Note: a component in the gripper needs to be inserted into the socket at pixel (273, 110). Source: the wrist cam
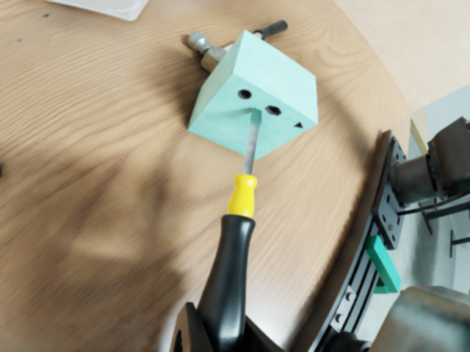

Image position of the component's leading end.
[257, 109]

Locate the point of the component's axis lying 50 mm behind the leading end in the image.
[244, 184]

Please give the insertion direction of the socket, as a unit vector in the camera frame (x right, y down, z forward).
[0.16, -0.90, 0.42]

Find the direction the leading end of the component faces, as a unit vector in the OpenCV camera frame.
[0.18, -0.92, 0.35]

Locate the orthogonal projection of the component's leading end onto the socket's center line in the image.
[273, 111]

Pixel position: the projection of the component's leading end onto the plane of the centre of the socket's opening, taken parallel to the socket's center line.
[257, 108]

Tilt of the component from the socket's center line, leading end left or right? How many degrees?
Right, 1°

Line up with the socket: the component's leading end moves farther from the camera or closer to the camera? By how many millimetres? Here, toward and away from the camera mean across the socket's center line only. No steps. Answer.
Farther, 0.4 mm

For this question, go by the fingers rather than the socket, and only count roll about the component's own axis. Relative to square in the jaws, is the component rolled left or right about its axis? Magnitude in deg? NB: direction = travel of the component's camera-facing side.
Can't tell exactly from this view: probably between 34° left and 1° left. A closer look or another angle would help.

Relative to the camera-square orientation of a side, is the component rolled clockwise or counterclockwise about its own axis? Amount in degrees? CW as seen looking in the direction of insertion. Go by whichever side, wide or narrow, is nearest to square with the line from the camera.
Hard to tell from this view: somewhere between 27° clockwise and 6° counterclockwise. I'd look again from closer, or from another side.

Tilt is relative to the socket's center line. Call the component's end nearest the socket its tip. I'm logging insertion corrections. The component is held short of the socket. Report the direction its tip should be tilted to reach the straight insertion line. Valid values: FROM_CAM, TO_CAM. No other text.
FROM_CAM

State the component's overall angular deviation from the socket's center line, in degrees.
4°
